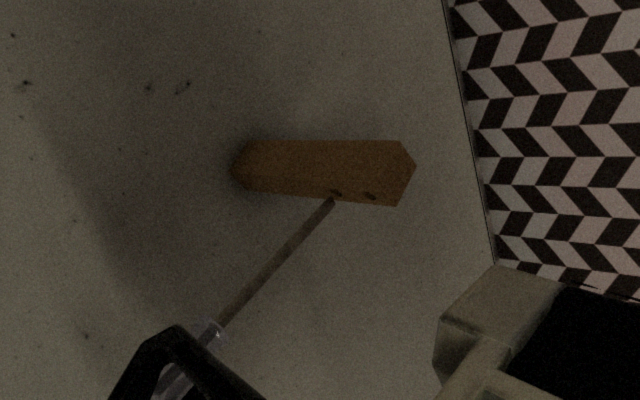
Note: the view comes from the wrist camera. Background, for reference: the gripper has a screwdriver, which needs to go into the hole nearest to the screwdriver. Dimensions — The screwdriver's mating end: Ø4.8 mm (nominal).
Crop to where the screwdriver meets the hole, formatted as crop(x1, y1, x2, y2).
crop(260, 180, 380, 300)
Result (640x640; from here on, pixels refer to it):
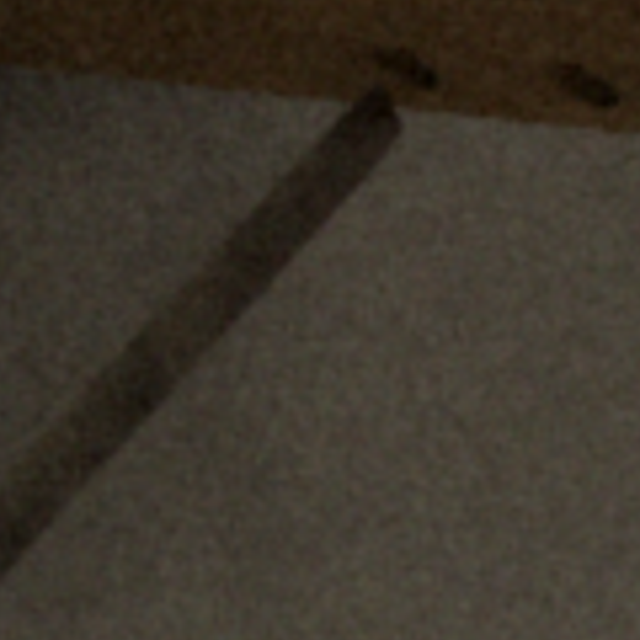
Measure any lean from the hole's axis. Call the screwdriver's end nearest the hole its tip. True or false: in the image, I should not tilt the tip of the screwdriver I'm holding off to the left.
False
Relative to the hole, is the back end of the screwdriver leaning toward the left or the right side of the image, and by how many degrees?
Toward the left side, 12 degrees
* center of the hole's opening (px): (405, 68)
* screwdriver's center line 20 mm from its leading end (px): (235, 273)
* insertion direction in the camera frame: [0.45, -0.81, 0.36]
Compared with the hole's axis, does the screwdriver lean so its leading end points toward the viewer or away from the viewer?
away
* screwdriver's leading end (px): (390, 105)
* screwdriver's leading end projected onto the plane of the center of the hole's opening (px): (409, 71)
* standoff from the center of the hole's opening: 3 mm
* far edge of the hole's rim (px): (398, 81)
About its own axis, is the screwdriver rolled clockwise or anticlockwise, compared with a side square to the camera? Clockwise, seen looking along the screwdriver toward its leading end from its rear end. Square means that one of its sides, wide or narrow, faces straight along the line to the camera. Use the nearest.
clockwise
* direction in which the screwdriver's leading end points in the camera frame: [0.59, -0.62, 0.52]
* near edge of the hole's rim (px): (412, 55)
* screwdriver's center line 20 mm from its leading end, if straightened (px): (272, 322)
